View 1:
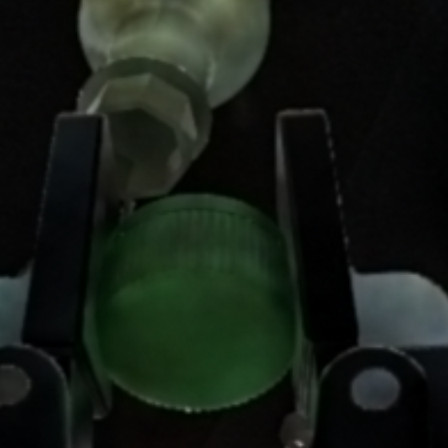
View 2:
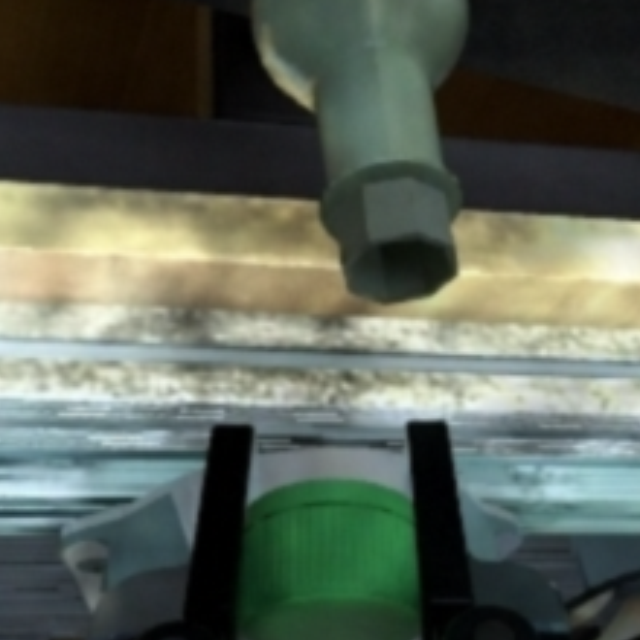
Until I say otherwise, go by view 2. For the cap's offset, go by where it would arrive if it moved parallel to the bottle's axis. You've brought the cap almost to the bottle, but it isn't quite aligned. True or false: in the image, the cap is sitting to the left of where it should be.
True

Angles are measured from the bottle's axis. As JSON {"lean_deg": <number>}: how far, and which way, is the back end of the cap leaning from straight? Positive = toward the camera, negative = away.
{"lean_deg": 3}

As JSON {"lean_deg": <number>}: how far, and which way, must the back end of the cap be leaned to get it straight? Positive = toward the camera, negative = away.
{"lean_deg": -3}

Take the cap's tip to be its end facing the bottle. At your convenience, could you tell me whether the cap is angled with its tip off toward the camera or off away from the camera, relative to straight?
Away

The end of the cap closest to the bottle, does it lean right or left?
It leans right.

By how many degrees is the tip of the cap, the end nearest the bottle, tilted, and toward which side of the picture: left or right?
3° to the right

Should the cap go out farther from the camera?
No

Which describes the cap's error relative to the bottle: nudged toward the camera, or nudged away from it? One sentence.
It's nudged away from the camera.
